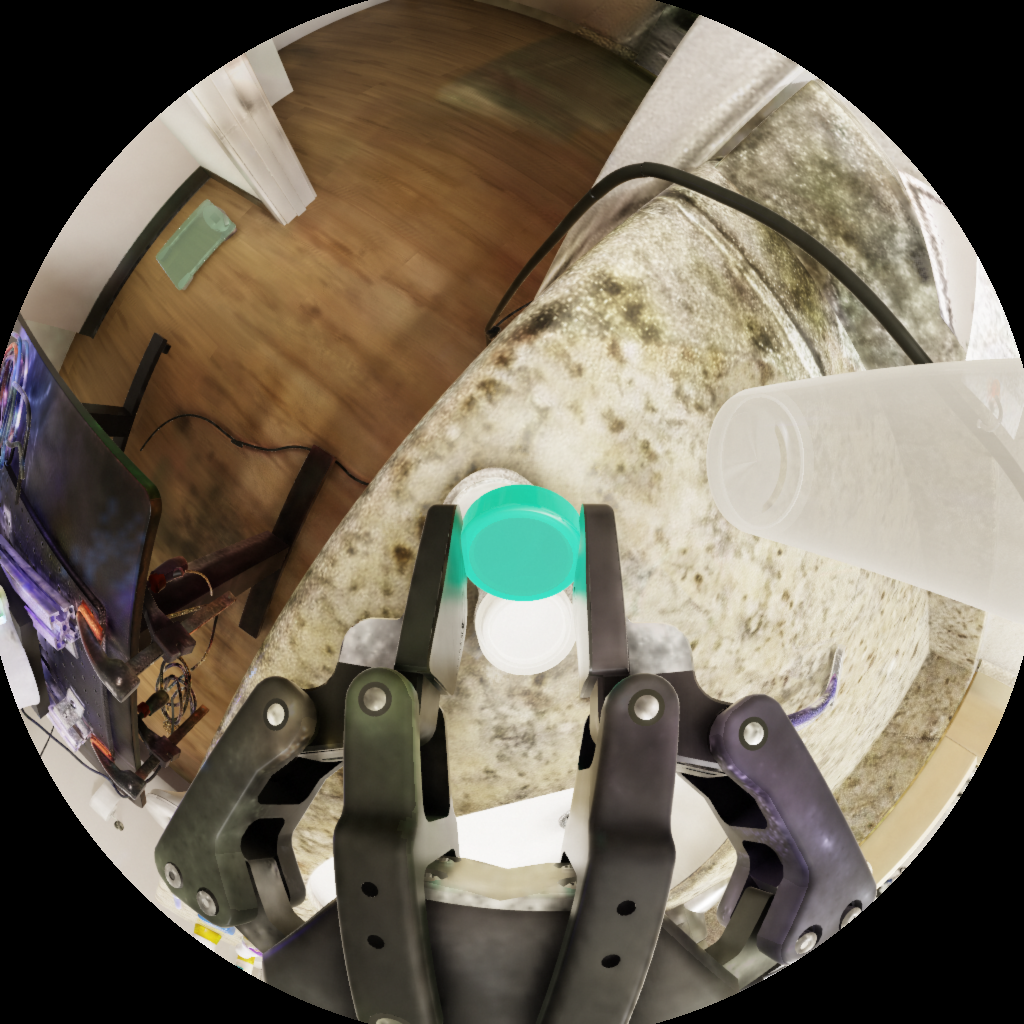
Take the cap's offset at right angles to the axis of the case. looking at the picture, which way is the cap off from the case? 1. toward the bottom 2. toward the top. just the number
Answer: 1

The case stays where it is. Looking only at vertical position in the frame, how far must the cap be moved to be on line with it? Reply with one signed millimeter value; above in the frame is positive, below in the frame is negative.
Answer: +1 mm

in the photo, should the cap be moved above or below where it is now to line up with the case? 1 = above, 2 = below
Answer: 1

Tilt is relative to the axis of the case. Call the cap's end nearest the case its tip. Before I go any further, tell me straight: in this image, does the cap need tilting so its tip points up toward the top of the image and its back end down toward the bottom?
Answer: No

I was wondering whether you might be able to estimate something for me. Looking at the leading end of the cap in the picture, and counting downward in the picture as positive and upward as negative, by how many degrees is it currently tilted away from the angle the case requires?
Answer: -26°

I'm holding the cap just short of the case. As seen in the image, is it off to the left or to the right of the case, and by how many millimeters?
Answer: To the right, 6 mm

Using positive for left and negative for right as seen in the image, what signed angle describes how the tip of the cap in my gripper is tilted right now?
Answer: -11°

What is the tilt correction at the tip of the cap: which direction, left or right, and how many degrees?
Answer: Left, 11°

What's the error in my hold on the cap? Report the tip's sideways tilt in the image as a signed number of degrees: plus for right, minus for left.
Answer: 11°
